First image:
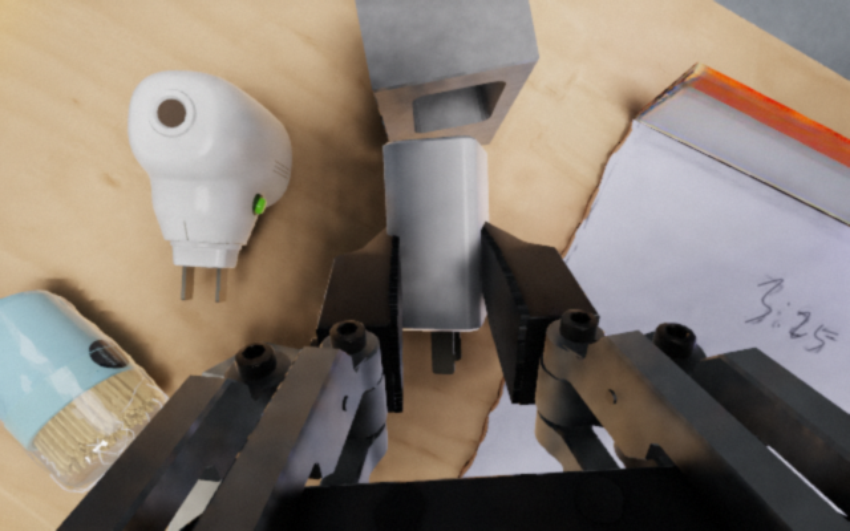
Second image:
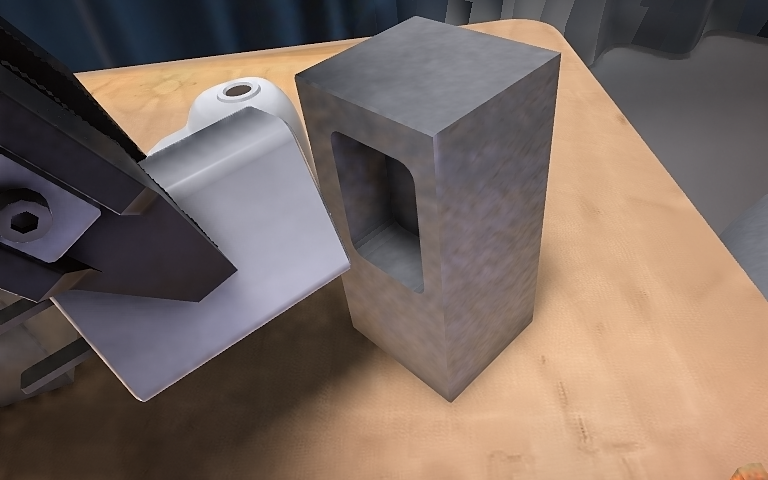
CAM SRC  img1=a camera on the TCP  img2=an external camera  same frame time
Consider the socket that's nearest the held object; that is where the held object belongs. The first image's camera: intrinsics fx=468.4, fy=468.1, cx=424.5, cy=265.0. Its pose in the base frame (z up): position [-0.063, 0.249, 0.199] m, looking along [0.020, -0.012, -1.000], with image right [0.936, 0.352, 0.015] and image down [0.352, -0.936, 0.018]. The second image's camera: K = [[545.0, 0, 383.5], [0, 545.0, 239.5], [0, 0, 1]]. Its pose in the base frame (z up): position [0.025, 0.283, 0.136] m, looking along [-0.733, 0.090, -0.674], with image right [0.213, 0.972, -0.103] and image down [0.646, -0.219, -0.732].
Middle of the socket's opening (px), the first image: [455, 110]
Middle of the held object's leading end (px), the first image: [439, 146]
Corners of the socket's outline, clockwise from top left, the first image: [411, 97], [508, 78], [488, 120], [414, 134]
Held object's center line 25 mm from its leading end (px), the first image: [443, 238]
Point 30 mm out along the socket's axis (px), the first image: [474, 209]
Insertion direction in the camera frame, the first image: [-0.19, -0.98, -0.02]
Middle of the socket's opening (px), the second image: [378, 216]
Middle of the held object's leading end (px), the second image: [303, 186]
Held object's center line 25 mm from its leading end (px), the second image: [194, 249]
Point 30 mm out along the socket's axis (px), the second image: [270, 292]
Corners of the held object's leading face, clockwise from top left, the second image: [248, 101], [291, 118], [358, 271], [311, 235]
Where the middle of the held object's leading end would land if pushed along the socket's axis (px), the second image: [347, 159]
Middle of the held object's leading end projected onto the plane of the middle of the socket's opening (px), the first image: [431, 102]

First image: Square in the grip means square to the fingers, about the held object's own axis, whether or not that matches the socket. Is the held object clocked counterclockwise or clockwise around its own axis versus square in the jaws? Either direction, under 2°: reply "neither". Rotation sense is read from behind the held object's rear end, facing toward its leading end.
Counterclockwise

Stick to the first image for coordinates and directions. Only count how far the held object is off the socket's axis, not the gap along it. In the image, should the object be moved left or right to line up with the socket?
Right

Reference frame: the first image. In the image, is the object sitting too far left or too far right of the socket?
Left

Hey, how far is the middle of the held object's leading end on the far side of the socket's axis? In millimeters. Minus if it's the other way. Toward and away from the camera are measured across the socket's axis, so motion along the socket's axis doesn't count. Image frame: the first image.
-13

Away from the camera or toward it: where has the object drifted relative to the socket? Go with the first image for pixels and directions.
Toward it

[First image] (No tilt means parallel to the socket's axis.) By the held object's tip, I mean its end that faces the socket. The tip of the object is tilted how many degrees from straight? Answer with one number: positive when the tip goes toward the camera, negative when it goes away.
+4°

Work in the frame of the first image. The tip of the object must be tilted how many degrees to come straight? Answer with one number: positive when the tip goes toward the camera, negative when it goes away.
-4°

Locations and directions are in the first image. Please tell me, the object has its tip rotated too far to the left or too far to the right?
Too far to the right.

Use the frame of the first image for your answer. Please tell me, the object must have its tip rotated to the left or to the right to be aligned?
To the left.

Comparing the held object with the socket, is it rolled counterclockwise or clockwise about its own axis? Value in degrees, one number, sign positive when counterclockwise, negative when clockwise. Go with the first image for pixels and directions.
+14

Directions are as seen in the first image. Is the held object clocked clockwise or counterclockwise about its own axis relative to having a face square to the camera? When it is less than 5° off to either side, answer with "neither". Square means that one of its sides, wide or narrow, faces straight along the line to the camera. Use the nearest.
Counterclockwise

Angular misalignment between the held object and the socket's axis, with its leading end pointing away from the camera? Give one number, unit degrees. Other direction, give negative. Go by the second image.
-10
